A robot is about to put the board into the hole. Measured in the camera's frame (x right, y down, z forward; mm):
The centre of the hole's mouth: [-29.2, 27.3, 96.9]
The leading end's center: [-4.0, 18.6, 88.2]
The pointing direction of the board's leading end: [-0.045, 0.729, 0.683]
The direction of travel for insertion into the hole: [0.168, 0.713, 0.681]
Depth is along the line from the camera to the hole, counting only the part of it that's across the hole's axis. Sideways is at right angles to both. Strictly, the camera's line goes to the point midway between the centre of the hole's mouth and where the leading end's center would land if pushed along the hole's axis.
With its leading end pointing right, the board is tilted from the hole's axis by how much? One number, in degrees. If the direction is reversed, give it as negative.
-11

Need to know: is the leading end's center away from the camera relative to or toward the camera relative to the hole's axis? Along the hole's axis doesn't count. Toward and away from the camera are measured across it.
Toward

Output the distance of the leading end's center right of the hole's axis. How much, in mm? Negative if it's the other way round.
23.2
